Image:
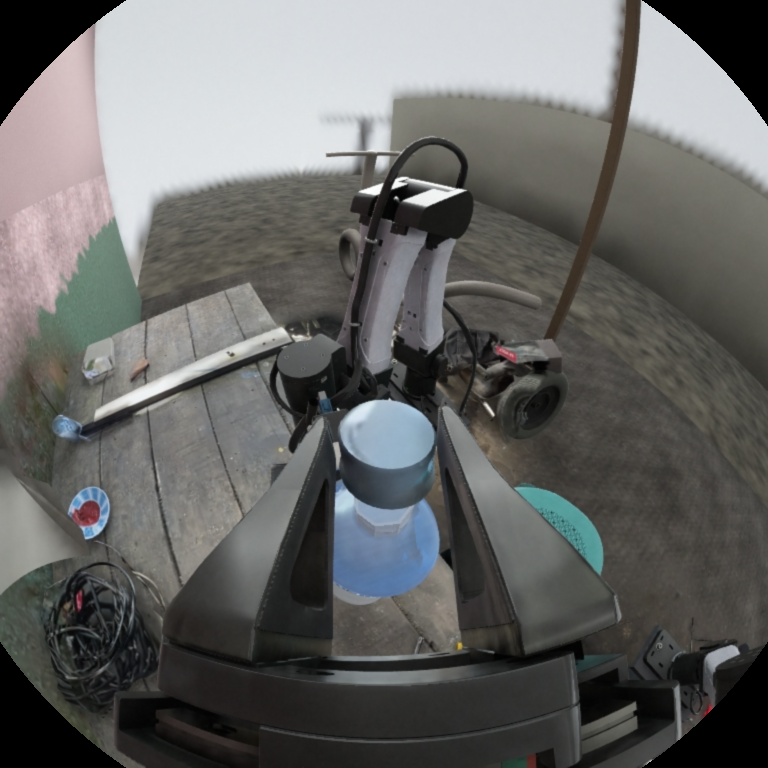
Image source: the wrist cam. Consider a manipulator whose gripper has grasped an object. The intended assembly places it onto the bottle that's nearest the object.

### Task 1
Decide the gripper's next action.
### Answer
Swing the object's back end 5 degrees nearer to the camera, pivoting on its lower end. Shift the object 4.4 mm further from the camera. Then slide it straight on.
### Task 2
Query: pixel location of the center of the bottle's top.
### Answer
(384, 498)
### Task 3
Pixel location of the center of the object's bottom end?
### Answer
(387, 468)
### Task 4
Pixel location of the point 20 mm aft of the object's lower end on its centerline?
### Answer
(391, 431)
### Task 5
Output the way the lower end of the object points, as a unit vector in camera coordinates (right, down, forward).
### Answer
[-0.05, 0.77, 0.64]
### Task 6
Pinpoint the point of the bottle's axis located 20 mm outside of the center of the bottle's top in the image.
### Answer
(386, 478)
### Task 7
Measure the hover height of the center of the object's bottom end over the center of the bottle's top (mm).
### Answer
35.5 mm
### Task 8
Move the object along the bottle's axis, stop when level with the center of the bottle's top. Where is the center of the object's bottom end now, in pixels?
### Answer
(382, 506)
